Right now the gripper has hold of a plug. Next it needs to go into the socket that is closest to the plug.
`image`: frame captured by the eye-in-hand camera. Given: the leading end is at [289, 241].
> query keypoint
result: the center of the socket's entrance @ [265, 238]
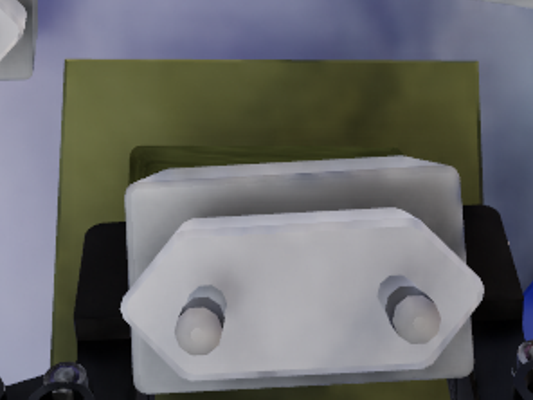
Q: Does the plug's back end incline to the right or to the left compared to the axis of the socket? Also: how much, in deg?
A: Right, 1°
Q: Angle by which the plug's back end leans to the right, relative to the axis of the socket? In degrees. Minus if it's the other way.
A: 1
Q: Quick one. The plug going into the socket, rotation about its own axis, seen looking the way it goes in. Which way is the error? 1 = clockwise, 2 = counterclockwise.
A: 2
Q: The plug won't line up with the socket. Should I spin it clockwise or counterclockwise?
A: Spin it 4° clockwise.
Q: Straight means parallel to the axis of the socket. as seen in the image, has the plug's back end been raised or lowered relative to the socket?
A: it's been lowered.
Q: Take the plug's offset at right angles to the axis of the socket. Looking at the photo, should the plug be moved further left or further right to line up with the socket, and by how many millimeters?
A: Further left, 3.5 mm
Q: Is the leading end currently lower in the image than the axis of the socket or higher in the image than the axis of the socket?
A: Lower
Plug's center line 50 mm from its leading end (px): [297, 280]
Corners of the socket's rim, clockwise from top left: [129, 145], [404, 147], [408, 336], [123, 331]
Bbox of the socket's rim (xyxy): [123, 145, 408, 336]
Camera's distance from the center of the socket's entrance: 20.7 cm
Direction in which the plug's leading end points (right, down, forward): [0.03, 0.13, 0.99]
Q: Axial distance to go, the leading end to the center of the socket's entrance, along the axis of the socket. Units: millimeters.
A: Unclear when looking along the axis: about 0 to 21 mm. A side view would settle it.
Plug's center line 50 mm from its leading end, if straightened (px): [288, 209]
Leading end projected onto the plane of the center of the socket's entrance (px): [289, 244]
